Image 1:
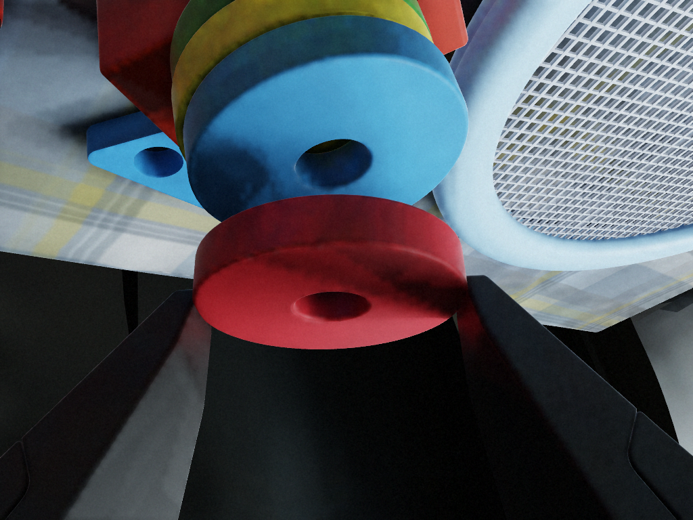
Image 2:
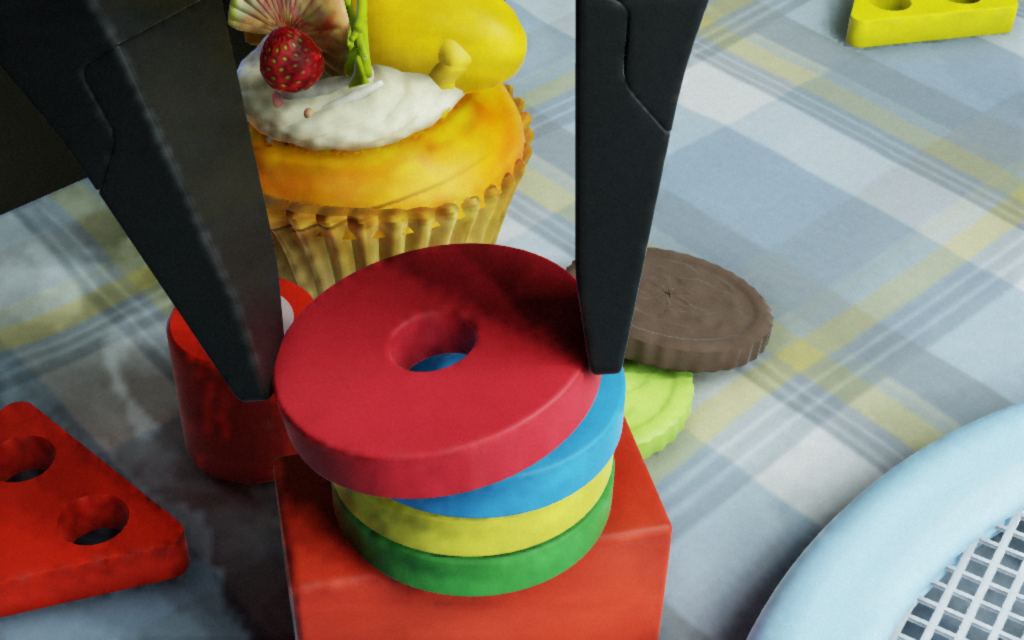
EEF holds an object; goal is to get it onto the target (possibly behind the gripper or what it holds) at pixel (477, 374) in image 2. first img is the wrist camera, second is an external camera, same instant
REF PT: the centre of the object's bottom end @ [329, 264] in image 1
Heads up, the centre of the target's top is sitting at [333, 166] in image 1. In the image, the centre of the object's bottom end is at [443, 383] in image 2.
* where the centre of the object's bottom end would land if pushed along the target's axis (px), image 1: [318, 217]
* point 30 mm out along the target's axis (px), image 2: [478, 205]
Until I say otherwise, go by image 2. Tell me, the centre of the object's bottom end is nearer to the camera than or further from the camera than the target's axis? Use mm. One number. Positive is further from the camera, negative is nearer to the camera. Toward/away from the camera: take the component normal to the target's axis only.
-13.0
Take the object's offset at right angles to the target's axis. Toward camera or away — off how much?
13.0 mm toward the camera.
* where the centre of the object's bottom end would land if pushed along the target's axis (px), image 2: [444, 434]
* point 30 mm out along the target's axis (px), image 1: [381, 345]
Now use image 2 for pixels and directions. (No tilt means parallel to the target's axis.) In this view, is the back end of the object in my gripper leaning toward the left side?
Yes
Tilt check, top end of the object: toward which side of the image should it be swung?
Right
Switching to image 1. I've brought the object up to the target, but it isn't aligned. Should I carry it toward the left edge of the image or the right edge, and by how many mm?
The right edge, 4.4 mm
